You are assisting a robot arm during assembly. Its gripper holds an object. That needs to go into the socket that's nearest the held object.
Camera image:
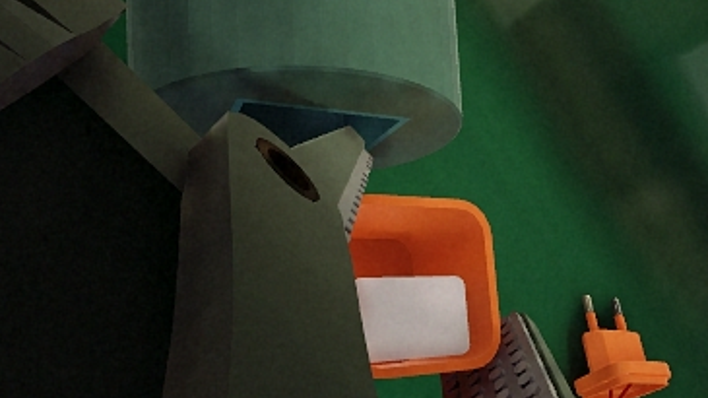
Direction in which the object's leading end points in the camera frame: [-0.08, -0.99, 0.11]
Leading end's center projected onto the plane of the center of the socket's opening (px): (373, 114)
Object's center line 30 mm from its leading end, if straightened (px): (387, 360)

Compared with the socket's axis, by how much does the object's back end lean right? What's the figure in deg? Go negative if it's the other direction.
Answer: 1

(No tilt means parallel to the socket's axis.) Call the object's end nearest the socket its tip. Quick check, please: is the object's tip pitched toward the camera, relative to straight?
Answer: No

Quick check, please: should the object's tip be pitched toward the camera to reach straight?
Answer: Yes
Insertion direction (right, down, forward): [-0.06, -0.99, 0.08]

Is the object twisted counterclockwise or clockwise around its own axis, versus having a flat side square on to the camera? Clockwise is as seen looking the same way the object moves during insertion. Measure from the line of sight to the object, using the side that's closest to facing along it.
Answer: Clockwise
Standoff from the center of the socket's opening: 21.9 mm
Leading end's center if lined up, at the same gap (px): (308, 230)

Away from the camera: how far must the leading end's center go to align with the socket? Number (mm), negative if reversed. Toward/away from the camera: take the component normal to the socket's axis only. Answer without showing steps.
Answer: 13.7

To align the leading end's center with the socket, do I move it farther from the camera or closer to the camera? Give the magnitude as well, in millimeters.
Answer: Farther, 13.7 mm
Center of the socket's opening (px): (304, 136)
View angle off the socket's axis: 72°
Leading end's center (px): (379, 216)
